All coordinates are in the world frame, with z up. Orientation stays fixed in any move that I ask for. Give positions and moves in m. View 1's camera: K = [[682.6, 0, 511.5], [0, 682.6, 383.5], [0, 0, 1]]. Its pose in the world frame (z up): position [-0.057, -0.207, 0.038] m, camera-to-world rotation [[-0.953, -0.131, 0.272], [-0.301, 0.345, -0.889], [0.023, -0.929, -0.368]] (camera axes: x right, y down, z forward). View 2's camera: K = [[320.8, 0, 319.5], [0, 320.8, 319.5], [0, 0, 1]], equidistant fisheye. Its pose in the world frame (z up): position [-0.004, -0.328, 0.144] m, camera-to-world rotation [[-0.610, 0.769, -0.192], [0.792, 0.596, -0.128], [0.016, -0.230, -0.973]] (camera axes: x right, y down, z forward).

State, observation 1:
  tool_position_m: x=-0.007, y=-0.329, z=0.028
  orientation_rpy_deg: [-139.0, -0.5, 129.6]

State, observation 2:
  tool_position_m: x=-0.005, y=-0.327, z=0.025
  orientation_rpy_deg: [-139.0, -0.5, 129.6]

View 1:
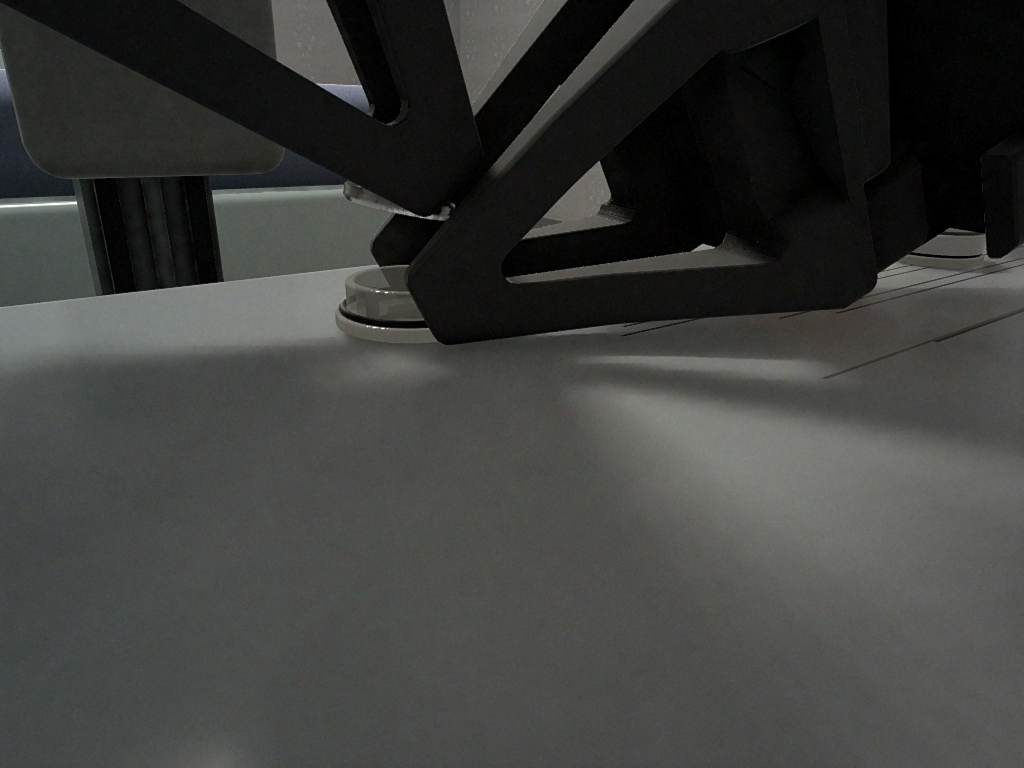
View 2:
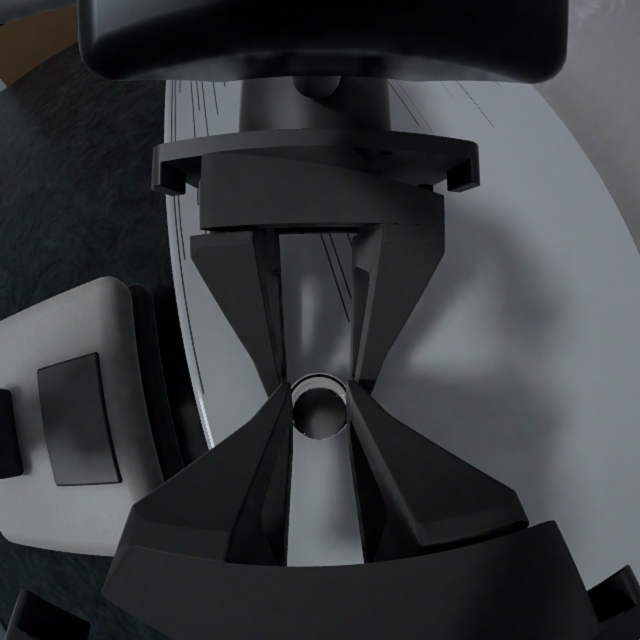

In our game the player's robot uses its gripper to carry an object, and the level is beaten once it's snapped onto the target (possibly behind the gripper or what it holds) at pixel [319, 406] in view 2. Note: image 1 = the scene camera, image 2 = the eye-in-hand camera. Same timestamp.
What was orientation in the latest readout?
[-139.0, -0.5, 129.6]
